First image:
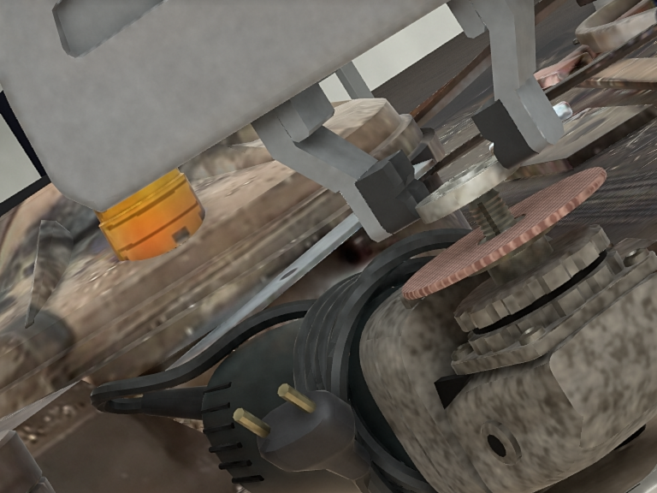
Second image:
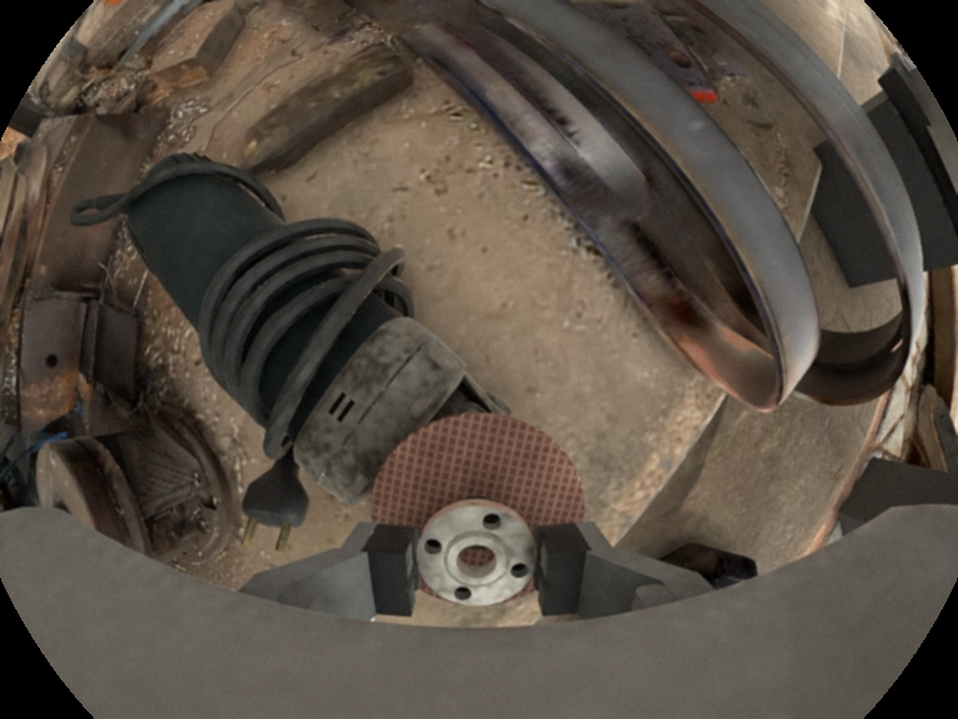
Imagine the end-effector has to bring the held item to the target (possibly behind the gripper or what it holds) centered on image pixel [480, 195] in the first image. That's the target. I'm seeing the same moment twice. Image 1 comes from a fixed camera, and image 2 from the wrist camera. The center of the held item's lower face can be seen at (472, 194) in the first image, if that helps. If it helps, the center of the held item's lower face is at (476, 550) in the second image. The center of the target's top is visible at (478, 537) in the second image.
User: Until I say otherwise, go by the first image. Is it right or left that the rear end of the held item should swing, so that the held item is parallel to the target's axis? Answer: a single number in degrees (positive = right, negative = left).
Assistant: 0

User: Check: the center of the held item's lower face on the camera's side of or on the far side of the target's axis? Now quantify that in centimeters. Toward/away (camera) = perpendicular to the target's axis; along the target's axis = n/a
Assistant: 0.29 cm to the camera's side

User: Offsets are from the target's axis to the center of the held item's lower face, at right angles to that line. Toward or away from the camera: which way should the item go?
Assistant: Away from the camera

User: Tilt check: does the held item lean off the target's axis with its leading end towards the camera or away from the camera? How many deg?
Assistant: 0 degrees
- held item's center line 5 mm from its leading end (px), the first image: (462, 178)
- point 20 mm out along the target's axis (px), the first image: (441, 132)
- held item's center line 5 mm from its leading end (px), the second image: (476, 559)
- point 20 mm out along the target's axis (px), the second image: (478, 577)
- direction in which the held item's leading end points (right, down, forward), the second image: [-0.01, 0.03, 1.00]
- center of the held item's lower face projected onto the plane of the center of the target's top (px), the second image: (476, 547)
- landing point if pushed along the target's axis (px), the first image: (475, 199)

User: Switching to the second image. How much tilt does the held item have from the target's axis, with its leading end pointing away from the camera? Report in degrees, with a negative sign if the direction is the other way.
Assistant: 0
